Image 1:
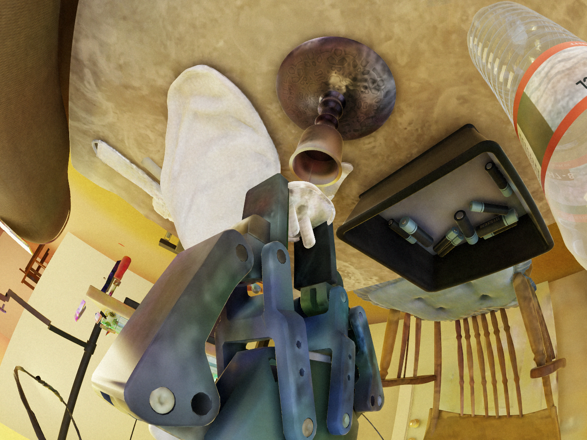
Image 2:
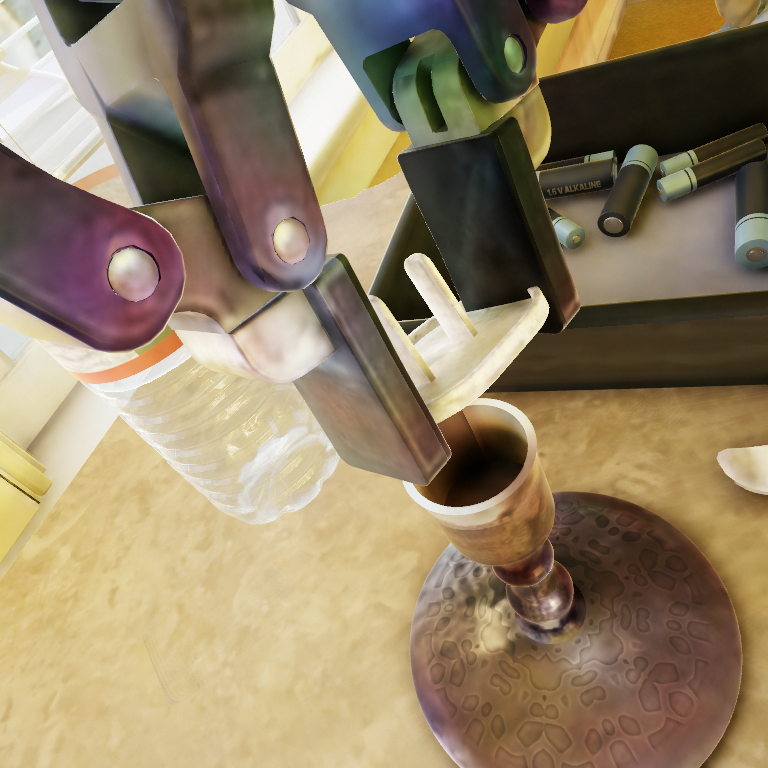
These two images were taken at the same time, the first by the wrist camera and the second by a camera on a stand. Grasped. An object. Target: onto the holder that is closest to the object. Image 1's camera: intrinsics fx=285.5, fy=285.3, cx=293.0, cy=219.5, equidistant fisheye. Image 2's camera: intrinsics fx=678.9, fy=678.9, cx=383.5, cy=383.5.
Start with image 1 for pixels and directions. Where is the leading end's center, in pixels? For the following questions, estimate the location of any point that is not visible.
x=295, y=211
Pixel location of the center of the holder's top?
x=315, y=168
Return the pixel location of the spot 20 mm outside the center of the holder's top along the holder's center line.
x=308, y=194
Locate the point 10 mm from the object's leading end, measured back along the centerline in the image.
x=299, y=226
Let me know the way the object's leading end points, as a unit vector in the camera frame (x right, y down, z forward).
[-0.16, -0.72, 0.67]
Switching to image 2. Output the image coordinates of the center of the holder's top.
x=466, y=452
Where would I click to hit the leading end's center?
x=448, y=365
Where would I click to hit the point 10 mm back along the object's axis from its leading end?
x=417, y=319
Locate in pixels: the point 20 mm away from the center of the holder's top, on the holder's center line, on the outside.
x=434, y=391
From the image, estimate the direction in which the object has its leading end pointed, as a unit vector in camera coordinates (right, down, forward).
[0.55, 0.77, 0.31]
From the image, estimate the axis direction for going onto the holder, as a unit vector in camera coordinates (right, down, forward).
[0.38, 0.64, 0.66]
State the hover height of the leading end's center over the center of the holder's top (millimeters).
28
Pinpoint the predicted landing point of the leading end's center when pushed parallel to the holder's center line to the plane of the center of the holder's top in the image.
x=493, y=458
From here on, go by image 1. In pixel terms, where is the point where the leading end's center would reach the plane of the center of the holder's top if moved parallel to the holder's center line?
x=307, y=172
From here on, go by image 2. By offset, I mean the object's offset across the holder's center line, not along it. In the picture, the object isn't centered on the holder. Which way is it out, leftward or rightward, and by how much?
Rightward, 4 mm
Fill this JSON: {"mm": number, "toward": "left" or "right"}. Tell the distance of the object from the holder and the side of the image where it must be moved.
{"mm": 4, "toward": "left"}
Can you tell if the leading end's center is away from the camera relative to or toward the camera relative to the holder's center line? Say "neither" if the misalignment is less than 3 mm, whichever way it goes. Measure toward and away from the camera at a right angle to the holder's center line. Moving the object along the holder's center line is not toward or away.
toward
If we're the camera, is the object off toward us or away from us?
toward us
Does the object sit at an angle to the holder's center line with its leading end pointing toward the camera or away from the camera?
toward
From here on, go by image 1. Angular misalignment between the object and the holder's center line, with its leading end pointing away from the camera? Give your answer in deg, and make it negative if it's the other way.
11
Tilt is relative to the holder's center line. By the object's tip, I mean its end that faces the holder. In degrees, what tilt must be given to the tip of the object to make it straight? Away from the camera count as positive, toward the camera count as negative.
-11°
